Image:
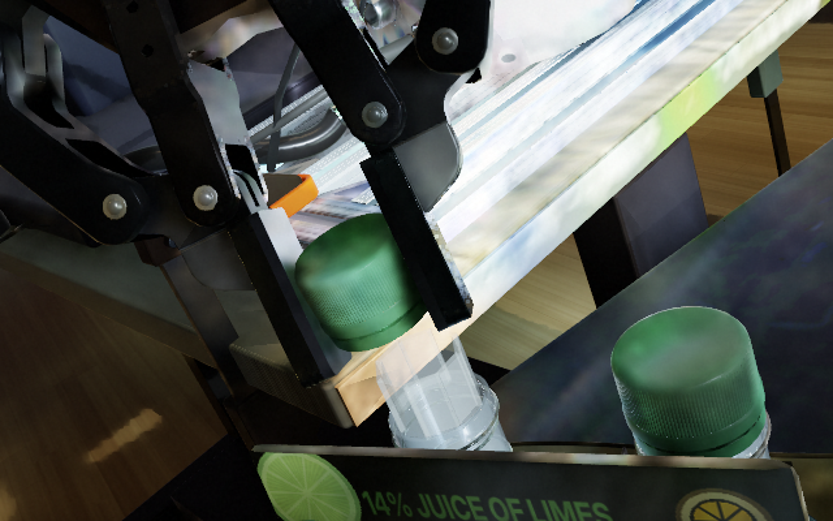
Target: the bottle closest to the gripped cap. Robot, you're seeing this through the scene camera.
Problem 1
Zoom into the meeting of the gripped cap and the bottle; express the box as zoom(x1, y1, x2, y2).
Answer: zoom(310, 230, 550, 470)
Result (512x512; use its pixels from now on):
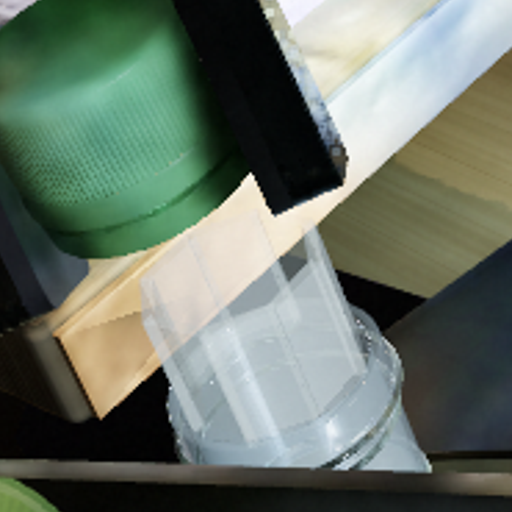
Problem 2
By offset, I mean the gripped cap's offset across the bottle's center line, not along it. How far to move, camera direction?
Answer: 6 mm toward the camera.
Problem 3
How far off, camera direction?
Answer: 6 mm too far from the camera.
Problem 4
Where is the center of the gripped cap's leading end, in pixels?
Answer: [155, 176]
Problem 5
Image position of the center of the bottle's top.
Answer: [228, 270]
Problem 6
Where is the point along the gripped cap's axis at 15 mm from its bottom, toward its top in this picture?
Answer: [87, 62]
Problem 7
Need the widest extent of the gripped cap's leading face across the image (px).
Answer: 244 px
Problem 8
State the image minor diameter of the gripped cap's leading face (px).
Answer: 121 px
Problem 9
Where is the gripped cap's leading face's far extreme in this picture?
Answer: [132, 122]
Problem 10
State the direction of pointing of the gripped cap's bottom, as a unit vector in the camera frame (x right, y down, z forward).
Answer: [0.43, 0.77, 0.47]
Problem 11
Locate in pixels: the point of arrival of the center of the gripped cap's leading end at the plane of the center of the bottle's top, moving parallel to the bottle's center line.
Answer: [190, 255]
